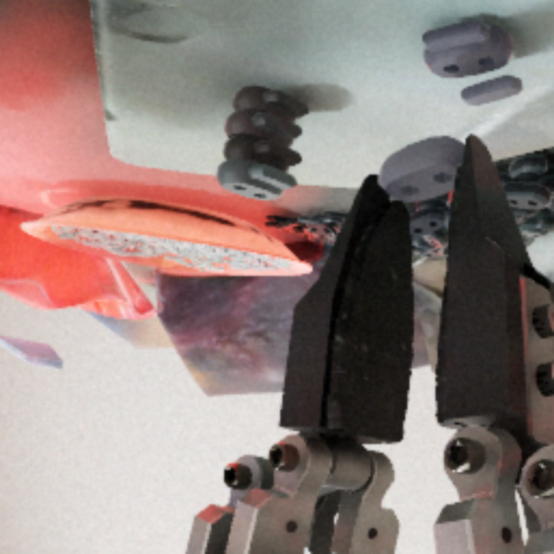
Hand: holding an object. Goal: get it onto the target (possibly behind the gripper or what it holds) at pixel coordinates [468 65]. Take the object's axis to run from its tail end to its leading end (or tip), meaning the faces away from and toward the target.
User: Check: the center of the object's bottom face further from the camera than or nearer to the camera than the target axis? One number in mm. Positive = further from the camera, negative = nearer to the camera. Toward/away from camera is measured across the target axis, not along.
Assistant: -1.5
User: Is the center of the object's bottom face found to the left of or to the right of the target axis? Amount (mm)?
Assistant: left, 10.6 mm
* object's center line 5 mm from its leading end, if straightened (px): (426, 177)
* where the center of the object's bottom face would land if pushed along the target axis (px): (424, 63)
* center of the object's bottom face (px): (425, 156)
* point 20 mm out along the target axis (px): (472, 144)
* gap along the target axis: 23.0 mm
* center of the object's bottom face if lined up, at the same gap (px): (473, 156)
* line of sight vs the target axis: 63°
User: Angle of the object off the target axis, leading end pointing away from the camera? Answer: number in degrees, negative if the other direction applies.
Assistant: 14
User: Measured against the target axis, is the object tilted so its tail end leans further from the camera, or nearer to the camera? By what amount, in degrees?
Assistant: nearer, 14°
